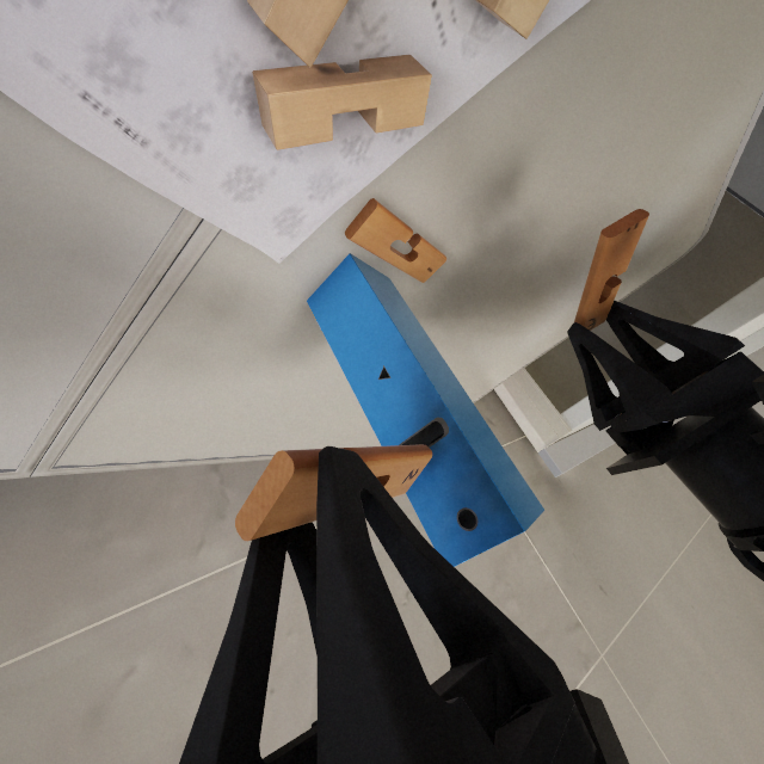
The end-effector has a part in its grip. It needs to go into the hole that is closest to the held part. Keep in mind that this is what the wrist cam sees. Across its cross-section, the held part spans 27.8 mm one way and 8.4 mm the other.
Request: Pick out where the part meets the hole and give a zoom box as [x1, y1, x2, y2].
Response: [240, 290, 550, 600]
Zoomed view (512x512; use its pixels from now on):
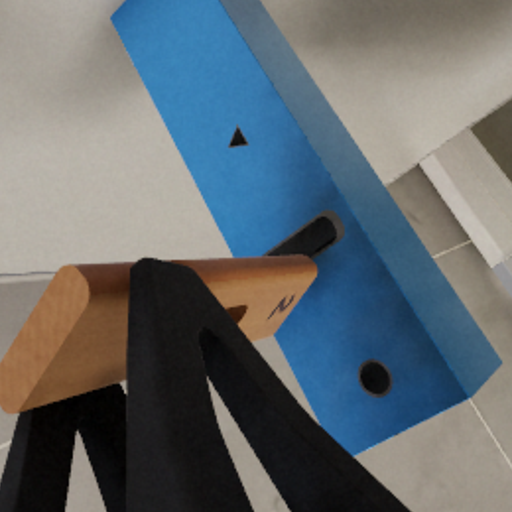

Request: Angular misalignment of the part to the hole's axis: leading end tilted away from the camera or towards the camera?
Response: Away

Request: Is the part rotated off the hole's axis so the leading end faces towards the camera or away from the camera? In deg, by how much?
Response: 3 degrees away

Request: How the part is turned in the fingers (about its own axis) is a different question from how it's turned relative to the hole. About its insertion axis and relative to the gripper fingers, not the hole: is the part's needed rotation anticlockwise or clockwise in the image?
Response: clockwise

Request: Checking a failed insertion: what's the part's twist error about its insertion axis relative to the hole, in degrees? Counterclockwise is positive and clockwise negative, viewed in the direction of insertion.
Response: 19°

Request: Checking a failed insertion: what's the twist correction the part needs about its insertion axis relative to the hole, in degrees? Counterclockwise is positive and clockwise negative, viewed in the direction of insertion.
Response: -19°

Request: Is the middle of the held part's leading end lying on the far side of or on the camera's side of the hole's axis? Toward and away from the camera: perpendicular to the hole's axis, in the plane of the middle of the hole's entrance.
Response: Camera's side

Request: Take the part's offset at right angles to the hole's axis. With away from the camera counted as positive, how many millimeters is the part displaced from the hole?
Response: -4 mm

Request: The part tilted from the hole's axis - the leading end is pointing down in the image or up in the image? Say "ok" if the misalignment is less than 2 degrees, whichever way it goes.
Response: ok

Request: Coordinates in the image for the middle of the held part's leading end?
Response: (284, 296)

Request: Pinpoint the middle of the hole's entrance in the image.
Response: (300, 247)

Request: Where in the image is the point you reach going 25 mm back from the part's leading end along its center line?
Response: (242, 303)

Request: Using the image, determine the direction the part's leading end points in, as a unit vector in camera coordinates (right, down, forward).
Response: [0.50, 0.13, 0.85]

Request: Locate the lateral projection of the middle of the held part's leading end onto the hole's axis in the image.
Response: (267, 250)

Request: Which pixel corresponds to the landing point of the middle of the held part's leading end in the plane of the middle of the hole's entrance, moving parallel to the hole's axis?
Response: (316, 289)

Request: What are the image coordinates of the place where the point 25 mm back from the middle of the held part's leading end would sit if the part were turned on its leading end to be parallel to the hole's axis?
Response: (237, 306)
